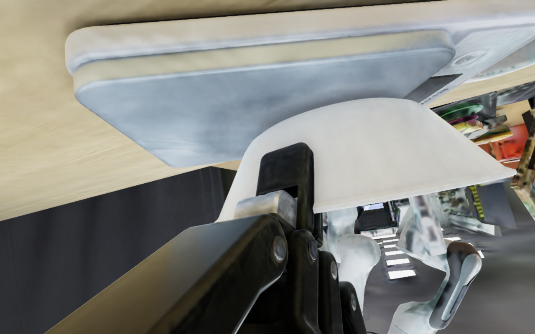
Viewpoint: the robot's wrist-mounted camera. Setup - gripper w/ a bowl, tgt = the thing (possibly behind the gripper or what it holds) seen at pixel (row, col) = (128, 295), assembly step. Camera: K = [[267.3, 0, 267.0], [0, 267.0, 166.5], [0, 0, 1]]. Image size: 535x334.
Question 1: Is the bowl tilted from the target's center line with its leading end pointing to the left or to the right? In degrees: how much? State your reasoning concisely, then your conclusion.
Leading end at (327, 127)
30 mm back along its center line: (338, 173)
If it were straight, that would be at (338, 173)
The difference has a component of 0.3 px to the right
At about 1.67 px/mm, that's 0.3 / 1.67 = 0.2 mm
Its back end leans asin(0.2 / 30) = 0° that way
Answer: 0 degrees
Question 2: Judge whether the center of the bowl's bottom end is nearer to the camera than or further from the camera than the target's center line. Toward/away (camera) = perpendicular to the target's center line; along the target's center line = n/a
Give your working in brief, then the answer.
Leading end at (327, 127), target at (295, 128)
Gap along the axis ≈ 2.6 mm
Pushed straight on, it lands at (327, 123)
Its miss has a component of 2.6 px further from the camera
Scale that way ≈ 0.45 px/mm
Offset = 2.6 / 0.45 = 5.8 mm
Answer: Further
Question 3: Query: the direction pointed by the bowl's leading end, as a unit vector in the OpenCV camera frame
[-0.18, -0.97, 0.15]
